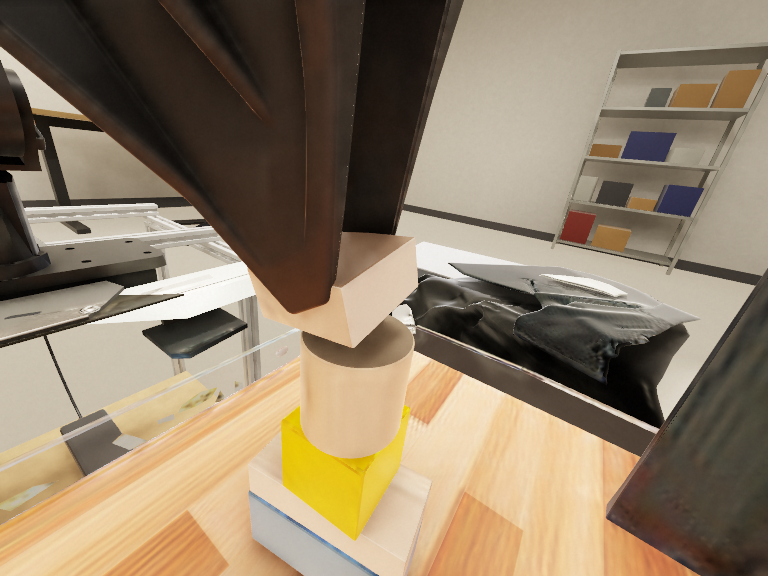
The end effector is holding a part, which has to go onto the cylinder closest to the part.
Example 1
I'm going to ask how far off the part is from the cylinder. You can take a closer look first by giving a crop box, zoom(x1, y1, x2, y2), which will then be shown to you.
zoom(210, 210, 440, 440)
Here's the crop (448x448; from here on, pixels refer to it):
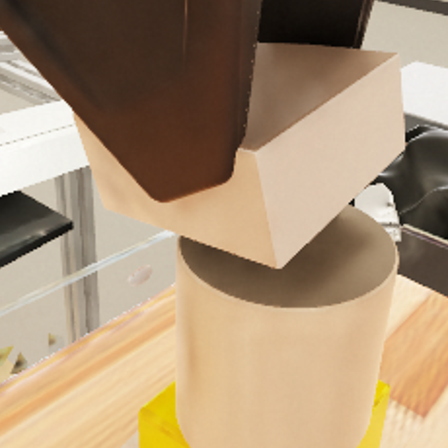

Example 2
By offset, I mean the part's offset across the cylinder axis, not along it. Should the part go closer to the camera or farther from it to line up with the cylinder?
Closer

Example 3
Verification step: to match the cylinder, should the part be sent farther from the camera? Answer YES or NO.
NO

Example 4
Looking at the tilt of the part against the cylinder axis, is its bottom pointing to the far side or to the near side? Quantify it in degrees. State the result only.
4° to the far side

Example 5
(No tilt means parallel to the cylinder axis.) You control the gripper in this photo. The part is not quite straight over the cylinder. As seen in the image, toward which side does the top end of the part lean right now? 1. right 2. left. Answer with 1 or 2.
2

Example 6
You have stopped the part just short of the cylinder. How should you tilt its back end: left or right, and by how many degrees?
Right, 13°

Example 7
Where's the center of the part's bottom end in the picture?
(261, 179)

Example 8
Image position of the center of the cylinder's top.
(290, 239)

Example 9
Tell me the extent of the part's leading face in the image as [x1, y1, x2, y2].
[103, 119, 407, 273]

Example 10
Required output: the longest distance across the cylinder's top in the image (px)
224

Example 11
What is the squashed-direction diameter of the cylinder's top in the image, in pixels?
119

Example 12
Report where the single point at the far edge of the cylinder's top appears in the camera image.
(291, 188)

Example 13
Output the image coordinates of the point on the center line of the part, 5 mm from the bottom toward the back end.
(254, 146)

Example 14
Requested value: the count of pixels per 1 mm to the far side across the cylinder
3.8

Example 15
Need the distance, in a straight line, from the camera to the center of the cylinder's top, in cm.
8.3 cm

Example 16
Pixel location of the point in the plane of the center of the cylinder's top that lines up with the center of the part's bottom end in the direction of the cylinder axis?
(257, 230)

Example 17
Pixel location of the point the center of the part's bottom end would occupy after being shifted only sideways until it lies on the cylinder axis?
(295, 187)

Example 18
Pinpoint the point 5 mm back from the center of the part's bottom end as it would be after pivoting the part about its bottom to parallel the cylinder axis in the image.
(263, 145)
